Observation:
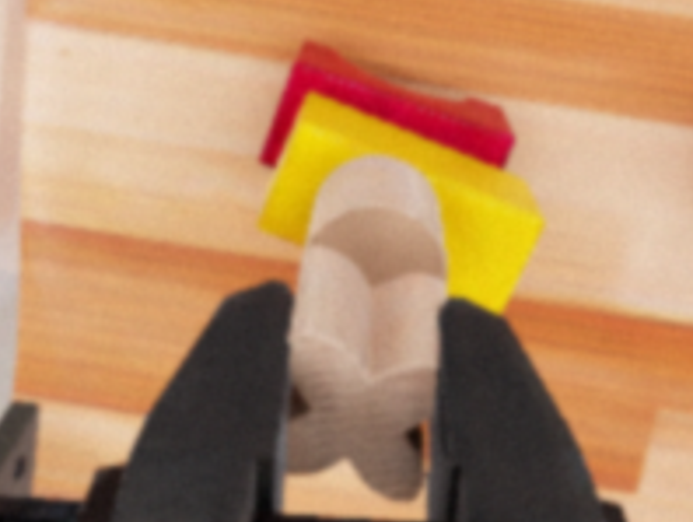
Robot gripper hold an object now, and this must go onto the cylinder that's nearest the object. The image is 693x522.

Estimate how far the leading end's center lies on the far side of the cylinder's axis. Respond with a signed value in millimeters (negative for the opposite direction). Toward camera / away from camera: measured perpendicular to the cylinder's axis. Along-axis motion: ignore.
0

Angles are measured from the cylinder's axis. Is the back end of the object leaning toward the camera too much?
No

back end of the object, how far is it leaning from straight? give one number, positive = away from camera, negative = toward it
+5.0°

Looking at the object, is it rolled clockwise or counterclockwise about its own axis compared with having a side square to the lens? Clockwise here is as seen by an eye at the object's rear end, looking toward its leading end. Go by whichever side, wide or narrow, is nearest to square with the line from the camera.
Clockwise

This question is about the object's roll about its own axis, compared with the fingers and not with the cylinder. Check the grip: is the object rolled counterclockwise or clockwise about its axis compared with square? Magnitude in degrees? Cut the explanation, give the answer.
Clockwise, 10.2°
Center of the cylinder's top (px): (374,273)
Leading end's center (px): (361,323)
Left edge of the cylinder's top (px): (300,270)
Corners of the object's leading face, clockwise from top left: (305,242), (451,275), (413,399), (275,368)
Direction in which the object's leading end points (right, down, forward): [0.03, -0.29, 0.96]
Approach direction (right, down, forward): [0.04, -0.21, 0.98]
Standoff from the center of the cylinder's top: 20 mm
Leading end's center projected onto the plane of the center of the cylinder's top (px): (363,271)
